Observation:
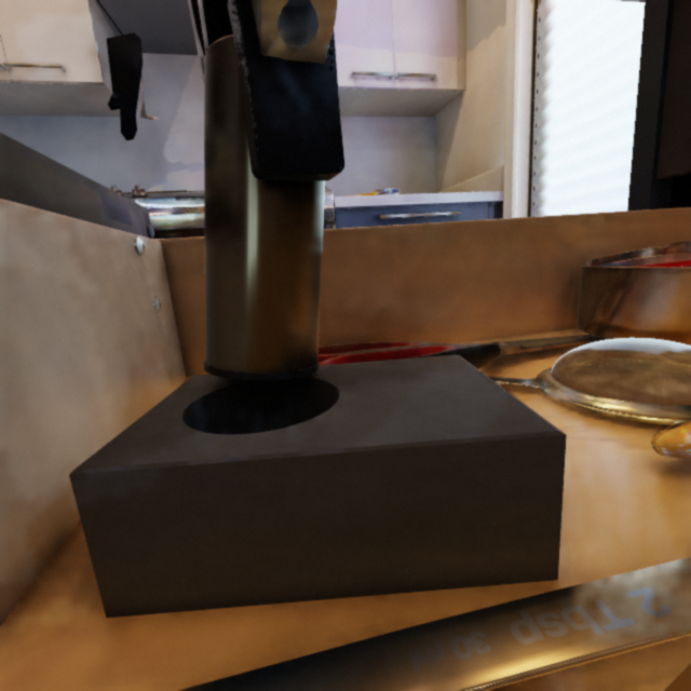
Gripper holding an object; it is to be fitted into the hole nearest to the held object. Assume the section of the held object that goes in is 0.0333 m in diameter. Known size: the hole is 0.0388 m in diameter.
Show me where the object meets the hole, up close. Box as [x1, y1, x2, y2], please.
[0, 40, 430, 470]
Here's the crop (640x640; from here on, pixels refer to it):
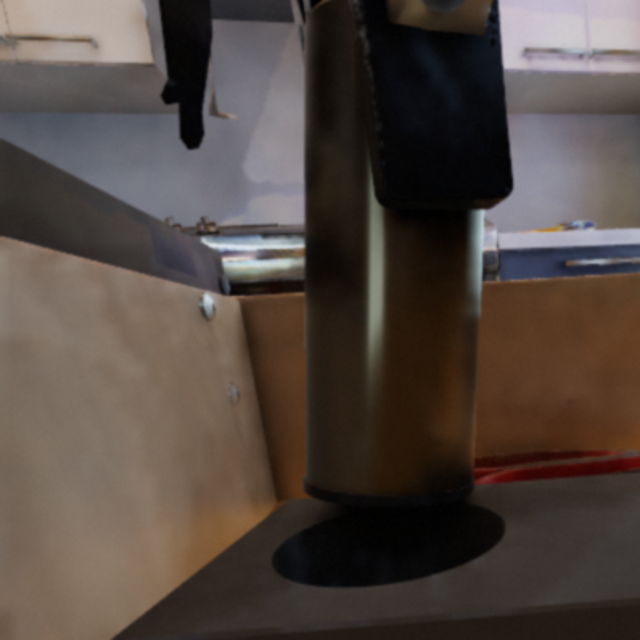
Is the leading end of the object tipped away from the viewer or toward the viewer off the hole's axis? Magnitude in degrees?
2° toward
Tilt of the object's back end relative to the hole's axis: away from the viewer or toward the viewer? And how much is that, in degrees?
2° away
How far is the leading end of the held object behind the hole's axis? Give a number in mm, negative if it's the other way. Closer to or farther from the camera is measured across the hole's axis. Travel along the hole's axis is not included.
17.4
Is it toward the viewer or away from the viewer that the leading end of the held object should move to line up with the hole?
toward
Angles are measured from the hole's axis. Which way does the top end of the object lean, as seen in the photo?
Right
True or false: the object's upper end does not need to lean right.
true
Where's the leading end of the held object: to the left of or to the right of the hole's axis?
right
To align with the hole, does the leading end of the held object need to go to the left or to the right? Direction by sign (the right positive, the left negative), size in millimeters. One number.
-0.8
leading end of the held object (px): [391, 487]
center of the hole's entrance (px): [393, 536]
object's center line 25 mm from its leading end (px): [393, 360]
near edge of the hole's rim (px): [398, 582]
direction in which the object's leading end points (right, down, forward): [-0.05, 0.99, 0.15]
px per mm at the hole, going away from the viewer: 1.9
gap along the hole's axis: 4.2 mm
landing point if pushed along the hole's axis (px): [394, 507]
